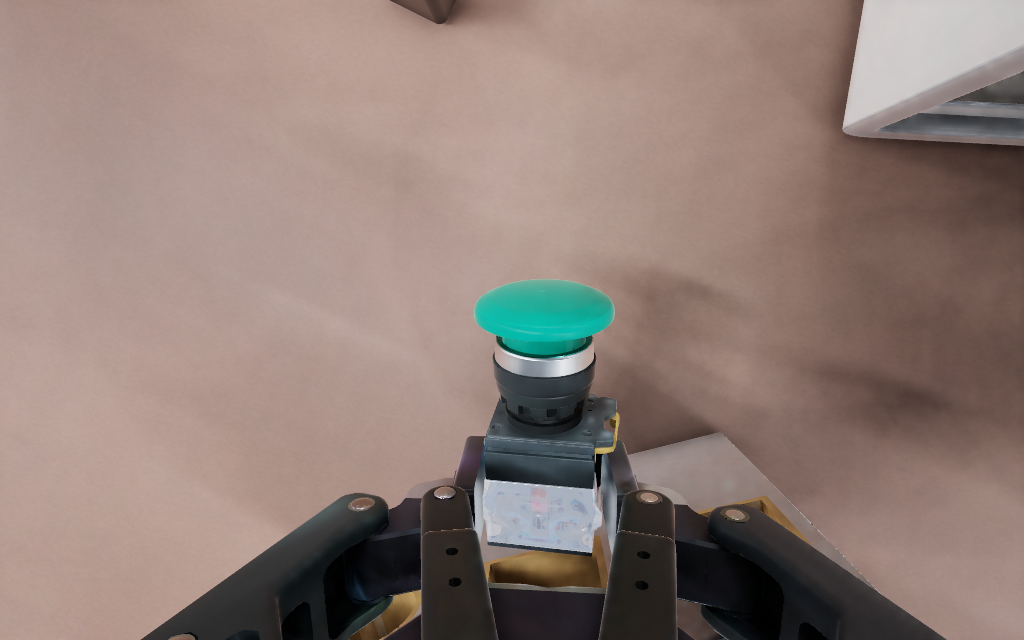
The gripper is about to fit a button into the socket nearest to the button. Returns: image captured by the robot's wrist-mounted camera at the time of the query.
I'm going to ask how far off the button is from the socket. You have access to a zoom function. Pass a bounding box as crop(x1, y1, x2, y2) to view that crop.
crop(270, 50, 860, 640)
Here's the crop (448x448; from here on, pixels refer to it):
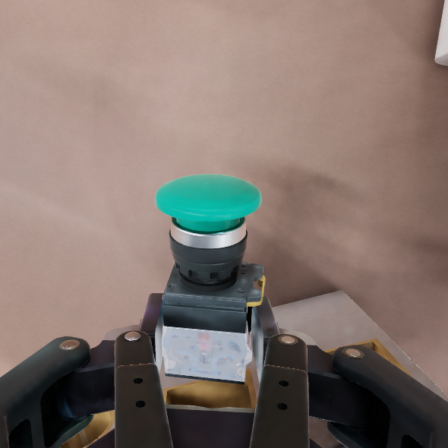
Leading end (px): [208, 357]
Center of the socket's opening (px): [206, 399]
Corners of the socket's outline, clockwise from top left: [167, 390], [245, 371], [252, 411], [160, 432]
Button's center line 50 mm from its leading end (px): [208, 256]
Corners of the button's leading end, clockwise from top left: [177, 332], [246, 339], [244, 387], [165, 378]
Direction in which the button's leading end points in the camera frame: [0.02, 0.93, 0.38]
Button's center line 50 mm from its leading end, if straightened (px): [176, 248]
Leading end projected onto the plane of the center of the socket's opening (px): [219, 395]
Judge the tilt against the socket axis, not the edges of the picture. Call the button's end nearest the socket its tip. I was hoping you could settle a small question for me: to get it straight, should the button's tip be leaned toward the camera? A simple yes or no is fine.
Yes
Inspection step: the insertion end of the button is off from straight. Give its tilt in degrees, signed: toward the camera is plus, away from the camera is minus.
-17°
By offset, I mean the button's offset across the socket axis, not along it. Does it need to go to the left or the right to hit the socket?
left
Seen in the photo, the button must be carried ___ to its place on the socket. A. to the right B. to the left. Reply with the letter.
B
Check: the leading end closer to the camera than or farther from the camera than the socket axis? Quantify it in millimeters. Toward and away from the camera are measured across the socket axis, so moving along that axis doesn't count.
Farther, 0.4 mm
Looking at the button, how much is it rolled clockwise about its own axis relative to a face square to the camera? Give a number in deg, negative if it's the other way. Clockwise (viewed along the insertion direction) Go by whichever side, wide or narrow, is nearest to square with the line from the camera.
+6
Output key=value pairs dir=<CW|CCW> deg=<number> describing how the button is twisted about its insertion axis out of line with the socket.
dir=CW deg=9
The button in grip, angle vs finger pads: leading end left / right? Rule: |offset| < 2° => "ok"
ok
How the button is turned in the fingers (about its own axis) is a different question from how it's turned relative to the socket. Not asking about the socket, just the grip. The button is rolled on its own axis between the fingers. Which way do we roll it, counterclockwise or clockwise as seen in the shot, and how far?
Counterclockwise, 7°
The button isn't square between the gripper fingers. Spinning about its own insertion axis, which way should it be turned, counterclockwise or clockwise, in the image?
counterclockwise
